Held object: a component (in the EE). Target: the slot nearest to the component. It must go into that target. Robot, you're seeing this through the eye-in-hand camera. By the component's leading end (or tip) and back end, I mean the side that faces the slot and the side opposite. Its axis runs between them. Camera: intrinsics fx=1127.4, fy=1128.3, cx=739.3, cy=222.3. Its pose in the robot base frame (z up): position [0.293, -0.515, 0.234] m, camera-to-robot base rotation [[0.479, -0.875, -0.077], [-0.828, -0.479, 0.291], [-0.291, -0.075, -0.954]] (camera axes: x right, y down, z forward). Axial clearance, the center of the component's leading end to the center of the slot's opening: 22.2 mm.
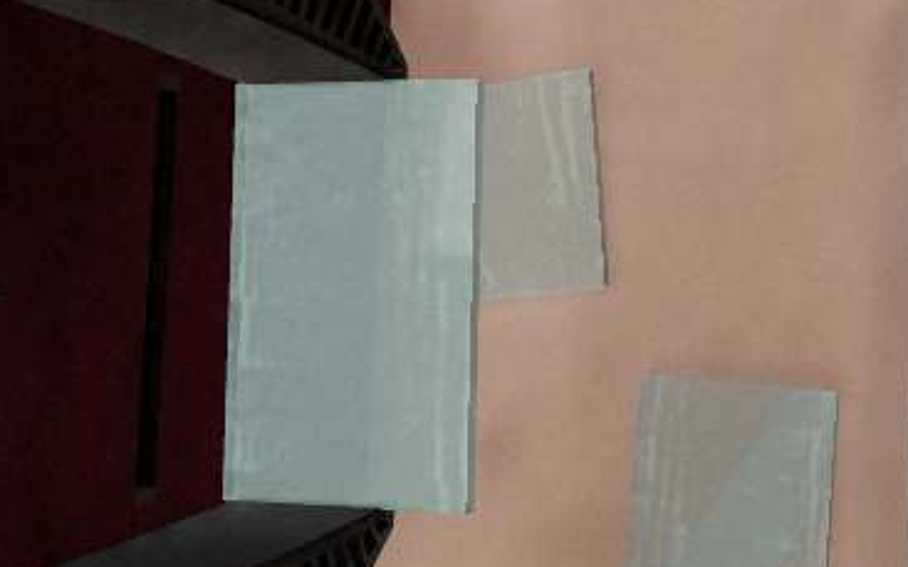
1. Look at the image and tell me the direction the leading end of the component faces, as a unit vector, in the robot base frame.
[-0.48, 0.87, 0.10]
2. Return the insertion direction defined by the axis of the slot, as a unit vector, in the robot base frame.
[-0.46, 0.89, 0.00]
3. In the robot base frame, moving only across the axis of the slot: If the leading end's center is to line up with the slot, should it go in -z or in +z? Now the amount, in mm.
5.6 mm -z
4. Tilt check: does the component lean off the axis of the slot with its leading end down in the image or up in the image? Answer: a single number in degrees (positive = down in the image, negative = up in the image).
1.2
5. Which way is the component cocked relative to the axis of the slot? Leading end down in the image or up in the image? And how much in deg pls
1.2° down
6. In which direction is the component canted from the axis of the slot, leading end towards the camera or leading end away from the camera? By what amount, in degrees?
5.8° towards
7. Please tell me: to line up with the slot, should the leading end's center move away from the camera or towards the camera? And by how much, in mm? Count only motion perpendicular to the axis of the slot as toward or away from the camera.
5.6 mm away
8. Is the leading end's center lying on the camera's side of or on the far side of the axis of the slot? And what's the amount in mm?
5.6 mm to the camera's side
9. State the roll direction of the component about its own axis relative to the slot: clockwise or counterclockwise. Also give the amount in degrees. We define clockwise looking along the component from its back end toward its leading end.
0.8° counterclockwise
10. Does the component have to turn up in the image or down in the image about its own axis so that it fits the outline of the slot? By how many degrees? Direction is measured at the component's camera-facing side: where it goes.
0.8° up
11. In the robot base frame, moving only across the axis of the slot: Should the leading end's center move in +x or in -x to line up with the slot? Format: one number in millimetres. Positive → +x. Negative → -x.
-0.1
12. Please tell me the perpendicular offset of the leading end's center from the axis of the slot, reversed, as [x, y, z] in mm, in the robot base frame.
[-0.1, -0.1, -5.6]
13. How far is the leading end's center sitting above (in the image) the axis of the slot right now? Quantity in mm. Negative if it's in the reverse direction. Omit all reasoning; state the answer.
0.1
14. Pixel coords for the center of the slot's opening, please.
[157, 287]
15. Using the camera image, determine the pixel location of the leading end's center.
[235, 290]
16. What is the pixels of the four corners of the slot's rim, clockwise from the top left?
[159, 87], [179, 91], [155, 486], [135, 490]
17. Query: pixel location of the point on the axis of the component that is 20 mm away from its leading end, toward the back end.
[340, 292]
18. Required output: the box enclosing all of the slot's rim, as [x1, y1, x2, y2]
[135, 87, 179, 490]
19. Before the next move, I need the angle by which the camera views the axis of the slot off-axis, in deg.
45.8
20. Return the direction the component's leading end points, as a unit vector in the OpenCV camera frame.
[-0.98, -0.01, 0.19]
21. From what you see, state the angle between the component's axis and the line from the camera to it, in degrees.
54.8
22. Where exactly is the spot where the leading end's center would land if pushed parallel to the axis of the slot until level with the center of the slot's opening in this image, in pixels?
[132, 285]
